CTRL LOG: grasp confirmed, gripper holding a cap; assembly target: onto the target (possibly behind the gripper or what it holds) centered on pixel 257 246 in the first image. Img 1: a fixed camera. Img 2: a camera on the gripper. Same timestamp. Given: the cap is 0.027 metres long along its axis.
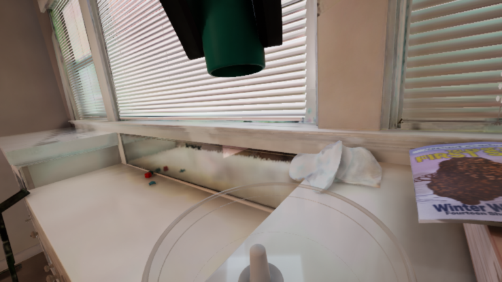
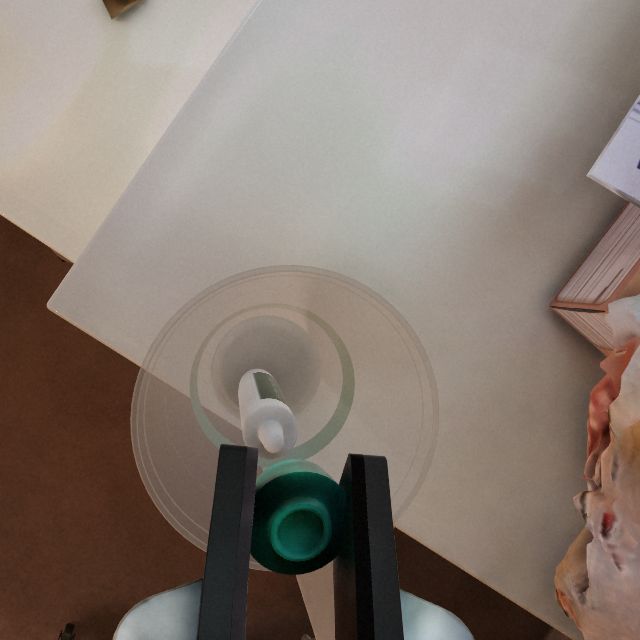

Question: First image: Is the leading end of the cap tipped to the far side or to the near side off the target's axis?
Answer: Near side

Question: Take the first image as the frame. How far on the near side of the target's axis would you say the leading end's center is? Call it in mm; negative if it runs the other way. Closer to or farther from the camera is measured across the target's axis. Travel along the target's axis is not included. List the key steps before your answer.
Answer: The first image: leading end at (237,71), target at (257,246)
The second image: leading end at (291,499), target at (274,444)
Let g be the gap along the axis, d the offset away from the first image's camera, and s the offset to the right in the first image
s ≈ -0.9 mm
In the first image it looks 49.1 mm out along the axis: 0.75 g + 0.67 d = 49.1
In the second image it looks 11.9 mm out along the axis: 0.25 g - 0.95 d + 0.21 s = 11.9
Solving: g = 62.2 mm, d = 3.6 mm
Answer: -3.6

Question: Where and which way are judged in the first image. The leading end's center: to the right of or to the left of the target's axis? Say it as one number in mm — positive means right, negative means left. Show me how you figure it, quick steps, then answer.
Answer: Leading end at (237,71), target at (257,246)
Gap along the axis ≈ 62.4 mm
Pushed straight on, it lands at (254,239)
Its miss has a component of 2.3 px left
Scale that way ≈ 2.62 px/mm
Offset = 2.3 / 2.62 = 0.9 mm
Answer: -0.9
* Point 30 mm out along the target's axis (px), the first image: (249,171)
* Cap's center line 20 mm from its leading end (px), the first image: (228,4)
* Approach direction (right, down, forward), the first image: [0.09, 0.97, 0.23]
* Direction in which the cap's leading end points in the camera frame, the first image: [0.12, 0.99, 0.11]
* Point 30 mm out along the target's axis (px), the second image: (283,472)
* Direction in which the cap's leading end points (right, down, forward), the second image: [-0.11, 0.06, 0.99]
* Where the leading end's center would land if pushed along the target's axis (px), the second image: (270,431)

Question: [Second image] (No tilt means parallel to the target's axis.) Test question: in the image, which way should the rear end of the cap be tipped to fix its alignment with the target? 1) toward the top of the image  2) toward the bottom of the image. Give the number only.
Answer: 2

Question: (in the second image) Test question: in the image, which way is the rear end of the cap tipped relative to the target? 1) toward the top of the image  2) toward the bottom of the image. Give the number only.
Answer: 1
